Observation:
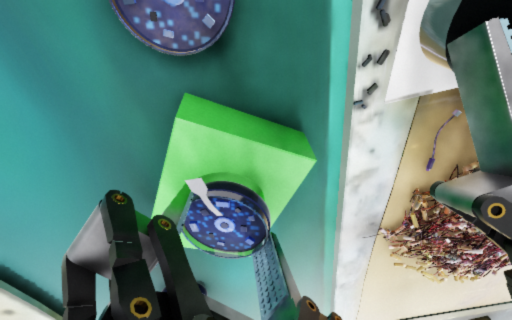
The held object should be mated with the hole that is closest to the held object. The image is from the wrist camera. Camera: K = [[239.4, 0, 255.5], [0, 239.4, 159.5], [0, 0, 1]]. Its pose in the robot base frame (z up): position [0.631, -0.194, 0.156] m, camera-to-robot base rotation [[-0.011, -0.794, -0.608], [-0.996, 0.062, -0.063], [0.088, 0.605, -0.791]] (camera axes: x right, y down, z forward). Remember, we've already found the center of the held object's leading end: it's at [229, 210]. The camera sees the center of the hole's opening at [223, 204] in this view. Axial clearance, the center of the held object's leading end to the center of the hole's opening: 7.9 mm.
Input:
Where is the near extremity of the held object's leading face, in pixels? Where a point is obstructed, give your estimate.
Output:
[230, 179]

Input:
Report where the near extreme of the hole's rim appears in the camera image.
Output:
[223, 172]

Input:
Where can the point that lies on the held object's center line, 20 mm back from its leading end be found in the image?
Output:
[223, 230]

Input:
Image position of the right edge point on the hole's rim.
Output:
[264, 203]

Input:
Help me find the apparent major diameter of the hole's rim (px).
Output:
85

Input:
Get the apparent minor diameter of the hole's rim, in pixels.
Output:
58

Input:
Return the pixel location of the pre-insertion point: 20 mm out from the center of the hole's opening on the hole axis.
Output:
[222, 224]

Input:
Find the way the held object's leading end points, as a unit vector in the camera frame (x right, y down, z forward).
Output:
[0.12, -0.54, 0.83]

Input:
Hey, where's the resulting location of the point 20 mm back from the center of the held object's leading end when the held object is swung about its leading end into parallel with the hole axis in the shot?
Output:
[229, 231]

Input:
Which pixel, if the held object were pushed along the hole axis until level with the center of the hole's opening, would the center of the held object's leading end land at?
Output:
[229, 202]

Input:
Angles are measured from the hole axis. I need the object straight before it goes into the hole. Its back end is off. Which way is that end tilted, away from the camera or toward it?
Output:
Toward the camera.

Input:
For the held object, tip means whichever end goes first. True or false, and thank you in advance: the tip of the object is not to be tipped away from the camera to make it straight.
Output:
True

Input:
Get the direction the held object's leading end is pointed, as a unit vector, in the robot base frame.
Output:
[-0.08, -0.21, -0.98]

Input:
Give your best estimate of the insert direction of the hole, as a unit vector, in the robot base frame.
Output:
[0.00, 0.00, -1.00]

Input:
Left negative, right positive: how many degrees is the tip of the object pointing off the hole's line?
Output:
12°

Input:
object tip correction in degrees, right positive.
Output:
-12

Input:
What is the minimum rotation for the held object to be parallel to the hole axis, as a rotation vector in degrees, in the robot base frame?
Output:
[12, -4, 0]

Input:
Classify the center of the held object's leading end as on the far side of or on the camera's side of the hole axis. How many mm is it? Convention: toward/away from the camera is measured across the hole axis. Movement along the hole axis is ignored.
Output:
1.9 mm to the camera's side

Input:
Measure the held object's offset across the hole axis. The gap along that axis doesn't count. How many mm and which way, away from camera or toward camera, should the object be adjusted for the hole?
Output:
1.9 mm away from the camera.

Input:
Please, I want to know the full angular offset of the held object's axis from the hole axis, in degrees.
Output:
13
